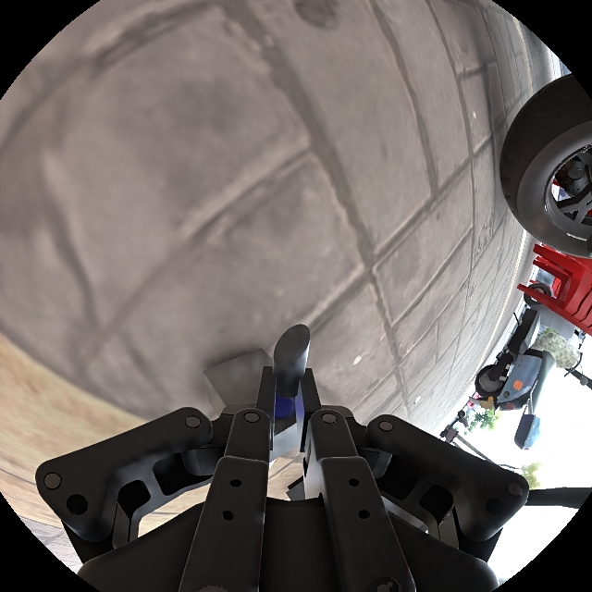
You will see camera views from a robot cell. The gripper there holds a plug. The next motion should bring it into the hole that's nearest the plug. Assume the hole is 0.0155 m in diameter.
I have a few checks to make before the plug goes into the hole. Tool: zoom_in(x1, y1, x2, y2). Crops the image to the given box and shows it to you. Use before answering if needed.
zoom_in(230, 300, 370, 440)
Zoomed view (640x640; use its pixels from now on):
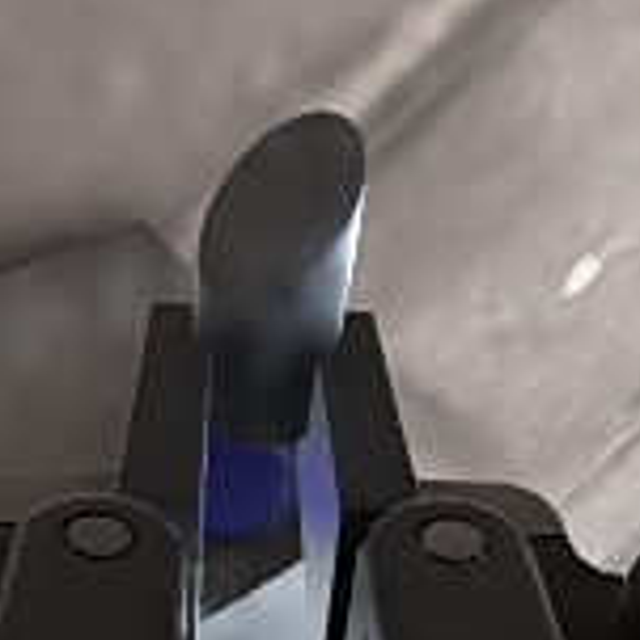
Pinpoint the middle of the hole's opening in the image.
(221, 480)
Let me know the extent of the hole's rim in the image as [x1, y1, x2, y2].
[154, 429, 289, 534]
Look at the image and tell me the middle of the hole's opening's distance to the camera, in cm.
13.3 cm
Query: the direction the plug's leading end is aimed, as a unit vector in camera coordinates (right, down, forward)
[-0.09, 0.88, 0.47]
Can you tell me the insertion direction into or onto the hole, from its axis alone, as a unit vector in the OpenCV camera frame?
[-0.10, 0.88, 0.47]
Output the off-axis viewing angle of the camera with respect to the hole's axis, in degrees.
36°
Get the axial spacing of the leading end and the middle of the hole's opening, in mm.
12.1 mm
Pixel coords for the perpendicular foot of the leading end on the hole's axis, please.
(227, 416)
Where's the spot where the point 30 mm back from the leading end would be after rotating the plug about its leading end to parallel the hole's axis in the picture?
(282, 199)
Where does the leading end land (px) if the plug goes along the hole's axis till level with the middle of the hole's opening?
(250, 471)
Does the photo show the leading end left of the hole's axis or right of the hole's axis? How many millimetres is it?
right, 3.1 mm
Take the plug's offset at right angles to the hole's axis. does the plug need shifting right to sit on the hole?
no
